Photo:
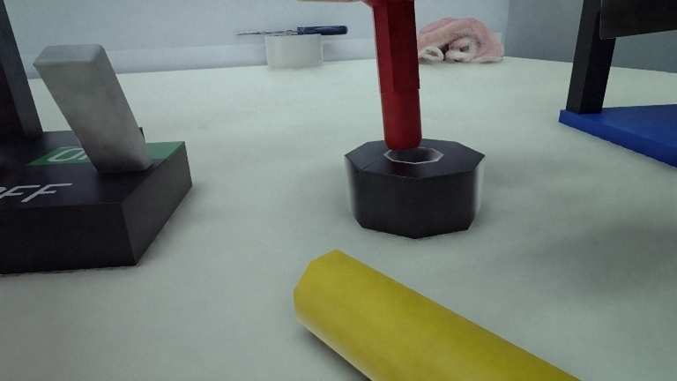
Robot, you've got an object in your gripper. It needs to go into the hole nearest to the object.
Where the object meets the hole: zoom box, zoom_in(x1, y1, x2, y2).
zoom_in(300, 0, 490, 190)
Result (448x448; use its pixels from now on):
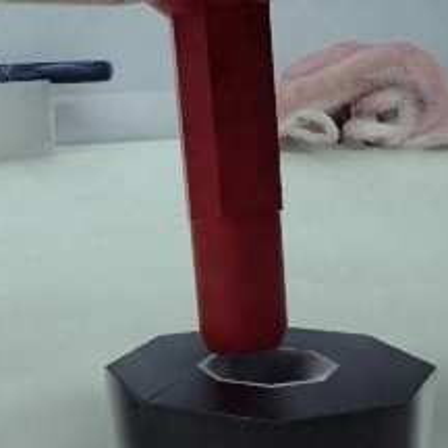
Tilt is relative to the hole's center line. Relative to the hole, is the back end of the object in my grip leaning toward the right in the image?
No
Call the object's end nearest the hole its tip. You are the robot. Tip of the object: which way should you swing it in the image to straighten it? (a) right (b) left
b
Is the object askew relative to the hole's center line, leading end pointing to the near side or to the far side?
near side
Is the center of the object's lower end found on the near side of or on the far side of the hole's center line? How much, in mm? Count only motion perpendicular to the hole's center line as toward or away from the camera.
far side, 3 mm
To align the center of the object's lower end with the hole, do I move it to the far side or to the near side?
near side
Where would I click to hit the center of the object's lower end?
(245, 348)
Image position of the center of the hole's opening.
(266, 365)
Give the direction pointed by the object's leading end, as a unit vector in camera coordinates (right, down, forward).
[0.12, 0.96, 0.27]
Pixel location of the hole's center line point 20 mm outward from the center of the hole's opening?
(271, 225)
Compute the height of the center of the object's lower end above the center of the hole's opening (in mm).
2 mm
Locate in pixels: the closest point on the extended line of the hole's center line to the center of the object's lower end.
(267, 354)
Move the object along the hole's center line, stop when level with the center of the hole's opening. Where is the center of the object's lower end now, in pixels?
(244, 358)
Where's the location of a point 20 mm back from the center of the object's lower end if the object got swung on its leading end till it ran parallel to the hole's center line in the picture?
(248, 210)
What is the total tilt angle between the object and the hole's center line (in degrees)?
8°
